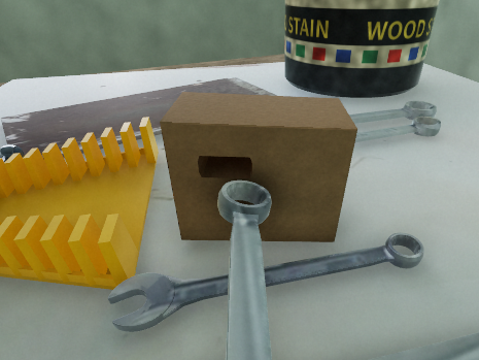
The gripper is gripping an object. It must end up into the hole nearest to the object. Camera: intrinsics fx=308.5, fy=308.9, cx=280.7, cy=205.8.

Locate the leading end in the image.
(244, 188)

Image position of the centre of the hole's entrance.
(225, 167)

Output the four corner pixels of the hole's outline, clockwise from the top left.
(196, 155), (252, 157), (252, 178), (199, 177)

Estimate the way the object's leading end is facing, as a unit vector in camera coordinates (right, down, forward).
[-0.11, -0.57, 0.82]

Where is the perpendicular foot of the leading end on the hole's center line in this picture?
(224, 171)

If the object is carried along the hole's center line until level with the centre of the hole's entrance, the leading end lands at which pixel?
(244, 184)

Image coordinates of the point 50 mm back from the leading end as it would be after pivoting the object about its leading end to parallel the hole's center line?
(231, 304)

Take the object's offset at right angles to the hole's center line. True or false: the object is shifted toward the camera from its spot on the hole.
False

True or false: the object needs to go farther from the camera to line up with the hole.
False

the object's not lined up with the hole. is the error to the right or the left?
to the right

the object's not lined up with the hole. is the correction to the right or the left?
to the left

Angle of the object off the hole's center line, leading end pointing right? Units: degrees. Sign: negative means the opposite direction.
-3.7

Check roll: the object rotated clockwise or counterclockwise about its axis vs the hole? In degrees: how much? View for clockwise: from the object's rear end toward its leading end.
clockwise, 10.7 deg

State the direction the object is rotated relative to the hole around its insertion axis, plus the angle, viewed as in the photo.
clockwise, 10.7°

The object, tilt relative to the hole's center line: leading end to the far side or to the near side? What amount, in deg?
far side, 2.2 deg

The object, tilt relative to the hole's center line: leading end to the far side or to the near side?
far side
